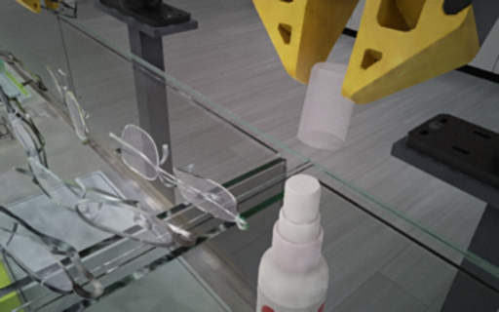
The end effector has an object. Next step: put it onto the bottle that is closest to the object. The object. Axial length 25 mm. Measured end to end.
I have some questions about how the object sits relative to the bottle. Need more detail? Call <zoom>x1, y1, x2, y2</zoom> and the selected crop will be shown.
<zoom>220, 10, 420, 210</zoom>
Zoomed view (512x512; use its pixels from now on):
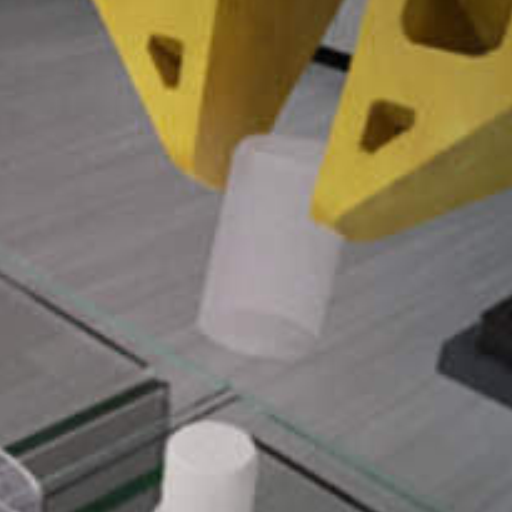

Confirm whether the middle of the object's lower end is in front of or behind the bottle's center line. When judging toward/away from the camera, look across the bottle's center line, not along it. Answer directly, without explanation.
Behind

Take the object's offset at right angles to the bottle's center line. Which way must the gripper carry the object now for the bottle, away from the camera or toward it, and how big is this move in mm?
Toward the camera, 7 mm.

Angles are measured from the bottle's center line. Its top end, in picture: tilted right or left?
right

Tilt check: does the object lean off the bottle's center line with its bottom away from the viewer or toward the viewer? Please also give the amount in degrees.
9 degrees toward

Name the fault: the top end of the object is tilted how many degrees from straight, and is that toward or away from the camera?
9 degrees away from the camera

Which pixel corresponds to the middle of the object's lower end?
(257, 331)

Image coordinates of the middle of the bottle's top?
(213, 445)

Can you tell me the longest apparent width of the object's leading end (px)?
123

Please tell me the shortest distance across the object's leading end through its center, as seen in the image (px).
45

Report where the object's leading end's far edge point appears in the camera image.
(258, 310)

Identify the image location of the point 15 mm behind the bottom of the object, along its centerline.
(281, 225)

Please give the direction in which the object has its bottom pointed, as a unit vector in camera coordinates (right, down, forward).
[-0.14, 0.89, 0.43]

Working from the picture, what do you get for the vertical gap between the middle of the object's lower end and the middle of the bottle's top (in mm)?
15

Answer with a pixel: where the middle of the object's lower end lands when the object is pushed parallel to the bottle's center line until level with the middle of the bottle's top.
(244, 420)

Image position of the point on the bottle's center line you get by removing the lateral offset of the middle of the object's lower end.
(224, 354)
